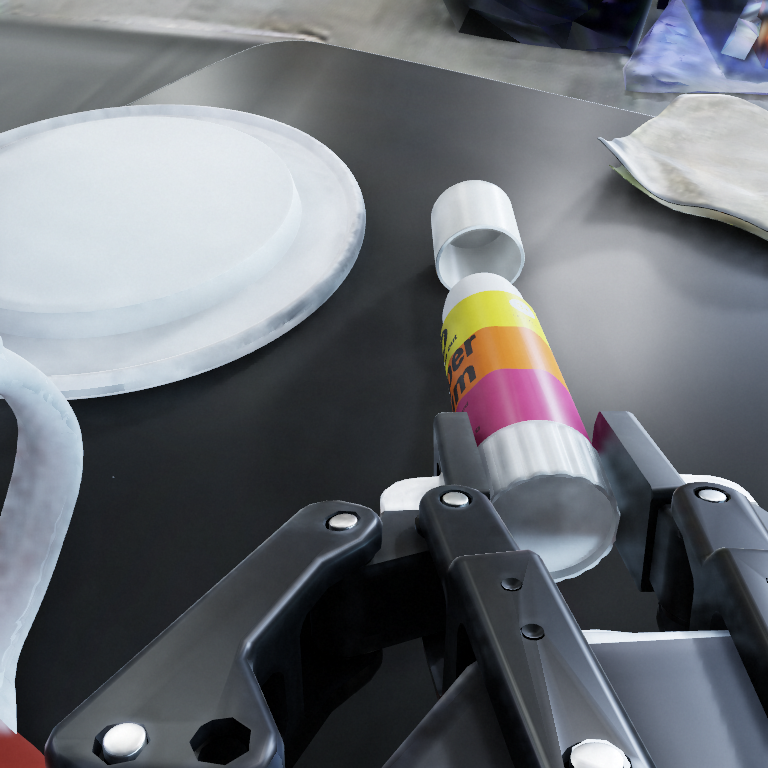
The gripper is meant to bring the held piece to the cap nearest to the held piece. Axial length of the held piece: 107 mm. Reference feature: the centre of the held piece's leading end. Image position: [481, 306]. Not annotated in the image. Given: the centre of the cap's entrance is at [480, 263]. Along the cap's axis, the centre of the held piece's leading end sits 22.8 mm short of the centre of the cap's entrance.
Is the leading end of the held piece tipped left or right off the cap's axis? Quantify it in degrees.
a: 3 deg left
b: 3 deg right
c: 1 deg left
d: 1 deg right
a

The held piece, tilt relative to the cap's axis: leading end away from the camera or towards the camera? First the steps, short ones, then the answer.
If it were straight, the held piece would be seen about 40° from end-on
It's seen about 26° from end-on
Its rear end leans 40 - 26 = 14° towards the camera, so its leading end points away from the camera
Answer: Away
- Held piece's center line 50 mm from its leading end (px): [504, 386]
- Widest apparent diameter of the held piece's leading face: 75 px
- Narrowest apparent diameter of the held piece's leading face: 67 px
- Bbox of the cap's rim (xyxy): [438, 228, 521, 295]
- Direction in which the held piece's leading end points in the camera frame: [-0.01, -0.51, 0.86]
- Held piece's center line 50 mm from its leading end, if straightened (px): [501, 422]
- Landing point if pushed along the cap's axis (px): [474, 264]
